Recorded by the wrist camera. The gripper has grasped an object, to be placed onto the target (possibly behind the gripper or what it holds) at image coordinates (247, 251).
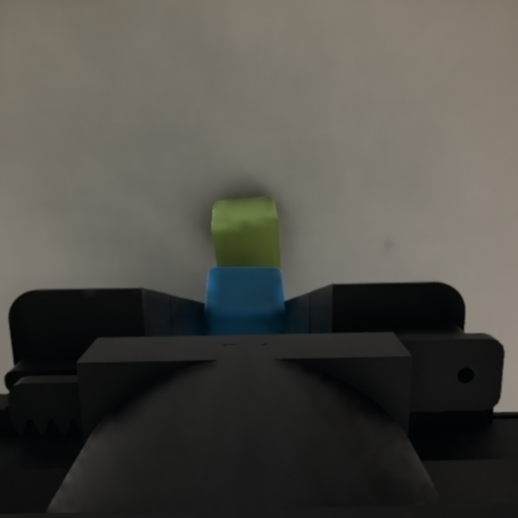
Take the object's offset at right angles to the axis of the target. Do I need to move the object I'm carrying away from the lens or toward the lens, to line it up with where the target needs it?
I need to move it toward the lens.

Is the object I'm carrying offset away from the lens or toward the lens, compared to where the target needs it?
It's offset away from the lens.

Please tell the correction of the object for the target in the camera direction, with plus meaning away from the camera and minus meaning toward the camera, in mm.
-6.1 mm

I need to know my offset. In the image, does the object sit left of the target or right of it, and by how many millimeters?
Left of it, 1.9 mm

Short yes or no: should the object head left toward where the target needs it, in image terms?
No

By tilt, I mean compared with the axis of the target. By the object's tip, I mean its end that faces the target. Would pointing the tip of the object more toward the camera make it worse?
Yes

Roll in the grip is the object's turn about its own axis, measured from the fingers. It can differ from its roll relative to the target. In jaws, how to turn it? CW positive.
-2°

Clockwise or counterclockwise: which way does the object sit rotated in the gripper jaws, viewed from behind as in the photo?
Clockwise

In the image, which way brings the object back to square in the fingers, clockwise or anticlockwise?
anticlockwise

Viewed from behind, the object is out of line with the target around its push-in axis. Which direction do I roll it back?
Counterclockwise

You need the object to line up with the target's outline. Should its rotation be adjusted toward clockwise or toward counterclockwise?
It should be adjusted toward counterclockwise.

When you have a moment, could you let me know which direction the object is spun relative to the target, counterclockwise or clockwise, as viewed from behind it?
Clockwise
